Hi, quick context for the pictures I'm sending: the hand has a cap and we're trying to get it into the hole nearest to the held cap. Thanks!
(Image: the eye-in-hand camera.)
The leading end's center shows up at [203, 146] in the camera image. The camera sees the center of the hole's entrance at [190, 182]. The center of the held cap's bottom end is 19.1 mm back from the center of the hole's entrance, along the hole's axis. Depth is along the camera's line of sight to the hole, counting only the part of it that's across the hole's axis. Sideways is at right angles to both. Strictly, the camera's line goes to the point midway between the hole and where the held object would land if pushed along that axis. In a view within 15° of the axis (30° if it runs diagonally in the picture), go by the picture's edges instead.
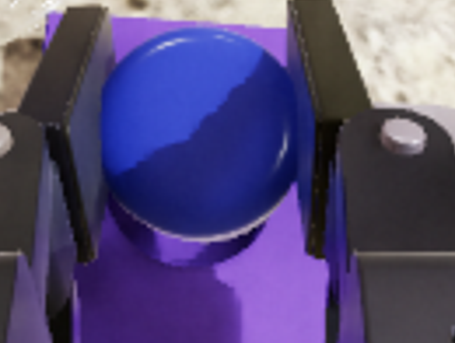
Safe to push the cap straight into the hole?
No. Swing the cap's top 6 degrees right and 16 degrees away from the camera, pivoting on its leading end. Then push it straight in.
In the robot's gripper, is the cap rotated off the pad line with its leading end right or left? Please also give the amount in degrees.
0 degrees
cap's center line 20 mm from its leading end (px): [196, 124]
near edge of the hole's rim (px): [156, 259]
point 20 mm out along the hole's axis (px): [207, 144]
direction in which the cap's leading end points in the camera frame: [0.01, 0.30, 0.96]
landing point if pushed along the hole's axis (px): [187, 183]
